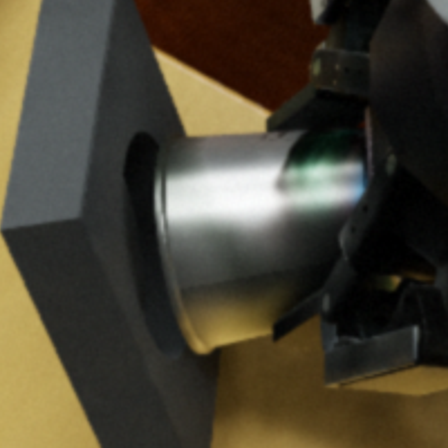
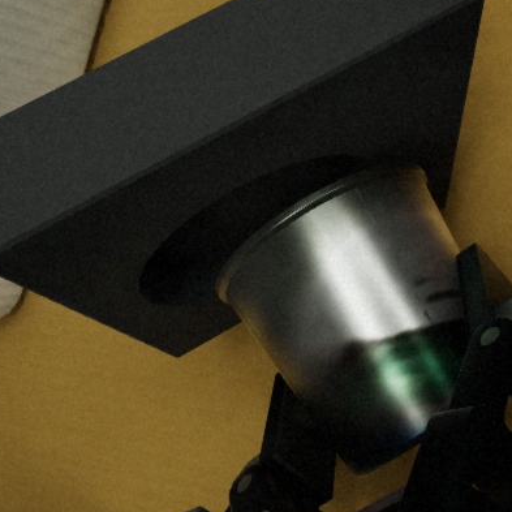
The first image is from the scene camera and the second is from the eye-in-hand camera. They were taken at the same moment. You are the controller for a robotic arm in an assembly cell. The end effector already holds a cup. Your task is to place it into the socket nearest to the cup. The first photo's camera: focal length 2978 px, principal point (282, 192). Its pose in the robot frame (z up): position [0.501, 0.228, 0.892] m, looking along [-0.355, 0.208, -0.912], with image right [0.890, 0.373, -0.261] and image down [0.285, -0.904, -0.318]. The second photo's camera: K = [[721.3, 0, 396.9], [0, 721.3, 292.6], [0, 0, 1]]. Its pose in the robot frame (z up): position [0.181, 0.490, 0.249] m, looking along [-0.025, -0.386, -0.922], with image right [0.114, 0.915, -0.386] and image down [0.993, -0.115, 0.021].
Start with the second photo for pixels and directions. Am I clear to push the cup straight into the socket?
Not yet. Move the cup 14.2 mm left and 15.5 mm closer to the camera. Then push it straight in.
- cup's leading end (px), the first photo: (186, 243)
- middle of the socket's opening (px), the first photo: (158, 245)
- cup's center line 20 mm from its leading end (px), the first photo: (249, 234)
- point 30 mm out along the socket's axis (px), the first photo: (255, 230)
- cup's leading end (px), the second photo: (323, 235)
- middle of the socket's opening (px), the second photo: (263, 236)
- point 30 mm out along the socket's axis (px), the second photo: (319, 332)
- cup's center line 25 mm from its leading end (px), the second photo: (368, 308)
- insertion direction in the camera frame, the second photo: [-0.51, -0.84, 0.19]
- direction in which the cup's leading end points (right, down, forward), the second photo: [-0.52, -0.83, 0.18]
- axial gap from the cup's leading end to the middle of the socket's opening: 3.0 mm
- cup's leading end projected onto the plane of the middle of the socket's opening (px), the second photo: (318, 227)
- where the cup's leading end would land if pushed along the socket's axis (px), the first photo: (177, 245)
